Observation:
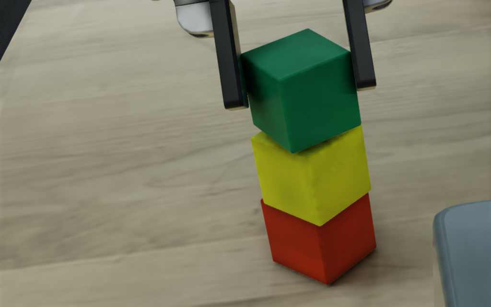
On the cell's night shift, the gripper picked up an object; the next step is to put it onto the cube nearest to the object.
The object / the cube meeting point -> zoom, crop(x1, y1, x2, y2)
crop(210, 10, 440, 240)
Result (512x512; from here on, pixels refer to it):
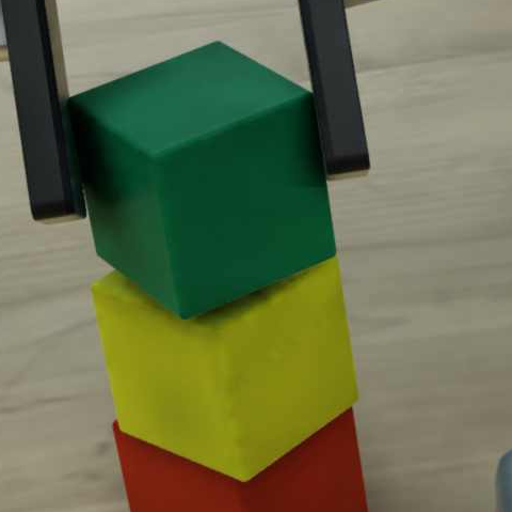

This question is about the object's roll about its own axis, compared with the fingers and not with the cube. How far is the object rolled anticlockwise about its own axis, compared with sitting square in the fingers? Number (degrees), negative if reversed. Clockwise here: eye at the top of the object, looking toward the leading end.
+28

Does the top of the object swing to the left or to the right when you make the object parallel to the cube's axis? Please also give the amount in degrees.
0°

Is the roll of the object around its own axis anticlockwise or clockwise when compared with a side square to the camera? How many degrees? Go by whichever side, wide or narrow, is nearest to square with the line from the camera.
26° anticlockwise

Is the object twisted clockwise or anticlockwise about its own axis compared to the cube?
clockwise

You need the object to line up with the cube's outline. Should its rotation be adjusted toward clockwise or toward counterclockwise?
It should be adjusted toward counterclockwise.
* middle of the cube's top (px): (212, 266)
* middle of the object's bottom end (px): (215, 257)
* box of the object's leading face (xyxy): [95, 195, 339, 323]
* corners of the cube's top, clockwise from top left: (86, 284), (207, 207), (340, 249), (217, 331)
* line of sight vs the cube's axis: 61°
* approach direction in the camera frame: [0.18, 0.85, 0.49]
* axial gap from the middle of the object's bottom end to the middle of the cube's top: 3 mm
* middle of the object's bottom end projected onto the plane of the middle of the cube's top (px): (217, 270)
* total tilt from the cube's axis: 0°
